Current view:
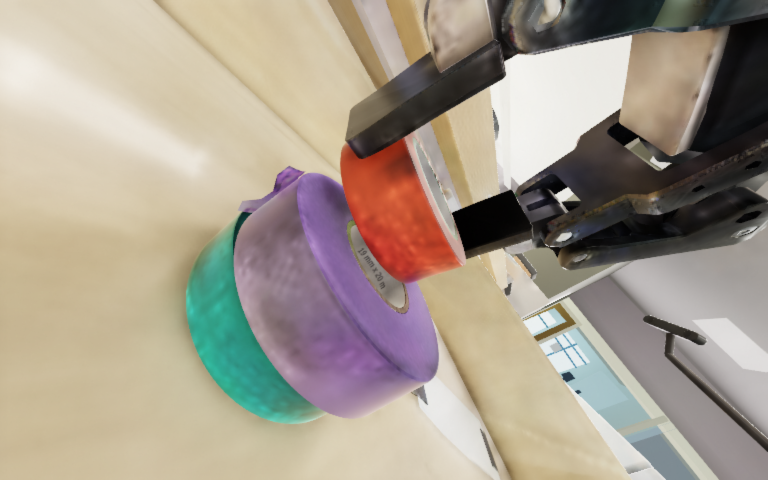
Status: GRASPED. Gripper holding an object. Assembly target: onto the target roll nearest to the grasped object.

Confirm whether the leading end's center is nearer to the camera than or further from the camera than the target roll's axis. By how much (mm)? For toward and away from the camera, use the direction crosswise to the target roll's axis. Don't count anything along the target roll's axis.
further, 8.6 mm

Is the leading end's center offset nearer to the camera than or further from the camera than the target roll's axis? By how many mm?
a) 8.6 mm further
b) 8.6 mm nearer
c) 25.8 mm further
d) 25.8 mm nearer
a
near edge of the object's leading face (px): [353, 221]
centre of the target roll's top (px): [381, 262]
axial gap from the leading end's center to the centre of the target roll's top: 9.0 mm
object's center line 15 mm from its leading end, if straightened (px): [421, 188]

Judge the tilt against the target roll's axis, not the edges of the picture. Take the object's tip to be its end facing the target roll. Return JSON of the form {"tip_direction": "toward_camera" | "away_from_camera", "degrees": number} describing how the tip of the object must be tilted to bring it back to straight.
{"tip_direction": "toward_camera", "degrees": 9}

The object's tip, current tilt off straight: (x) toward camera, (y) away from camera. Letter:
y
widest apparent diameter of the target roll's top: 240 px
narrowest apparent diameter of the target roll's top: 77 px
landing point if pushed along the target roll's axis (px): [365, 226]

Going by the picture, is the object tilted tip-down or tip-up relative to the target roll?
tip-up

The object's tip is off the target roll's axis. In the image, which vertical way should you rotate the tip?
Down
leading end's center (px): [385, 213]
